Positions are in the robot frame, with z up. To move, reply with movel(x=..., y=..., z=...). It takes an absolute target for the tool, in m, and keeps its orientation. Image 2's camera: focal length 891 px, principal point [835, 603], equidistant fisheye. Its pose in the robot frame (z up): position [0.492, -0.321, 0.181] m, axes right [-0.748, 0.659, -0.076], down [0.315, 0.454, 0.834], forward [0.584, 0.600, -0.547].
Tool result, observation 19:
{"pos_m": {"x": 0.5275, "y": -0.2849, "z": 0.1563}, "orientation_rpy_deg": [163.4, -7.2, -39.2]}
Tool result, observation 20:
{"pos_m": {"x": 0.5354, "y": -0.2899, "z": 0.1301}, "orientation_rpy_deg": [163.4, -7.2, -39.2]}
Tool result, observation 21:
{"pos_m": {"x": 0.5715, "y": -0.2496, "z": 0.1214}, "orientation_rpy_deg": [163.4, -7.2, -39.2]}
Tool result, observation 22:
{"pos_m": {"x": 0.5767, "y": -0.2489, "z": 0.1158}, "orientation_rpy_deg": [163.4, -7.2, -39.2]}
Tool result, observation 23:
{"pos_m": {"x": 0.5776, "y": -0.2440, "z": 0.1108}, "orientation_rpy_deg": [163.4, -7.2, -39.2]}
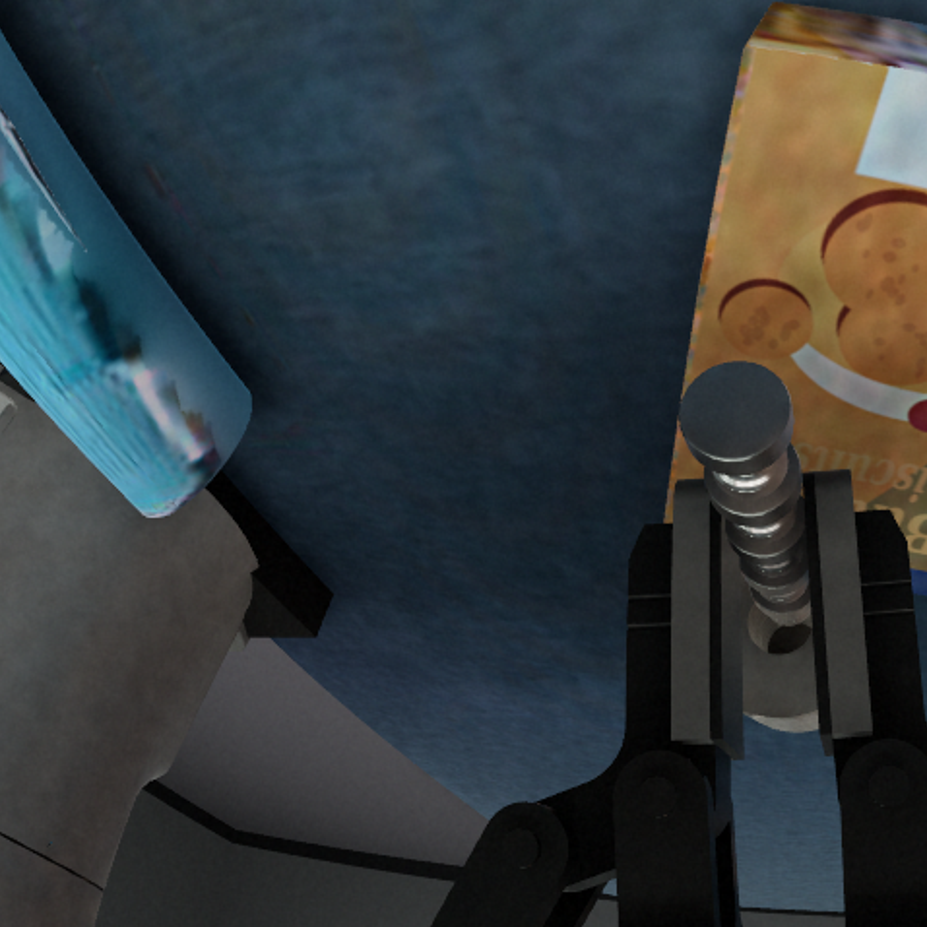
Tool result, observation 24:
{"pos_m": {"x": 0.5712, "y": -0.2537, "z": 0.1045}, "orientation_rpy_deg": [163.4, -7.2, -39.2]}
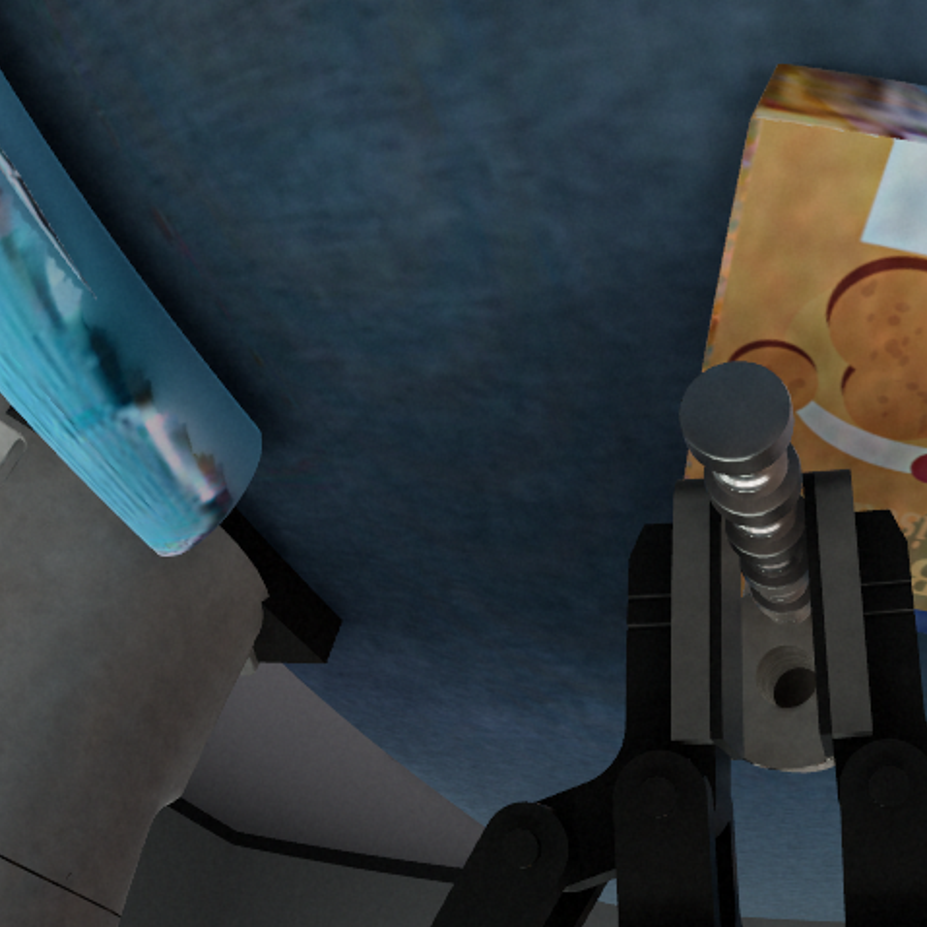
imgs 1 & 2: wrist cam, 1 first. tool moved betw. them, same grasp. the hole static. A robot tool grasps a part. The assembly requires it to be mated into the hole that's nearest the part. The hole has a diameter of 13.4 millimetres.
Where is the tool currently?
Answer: {"x": 0.5712, "y": -0.2537, "z": 0.1045}
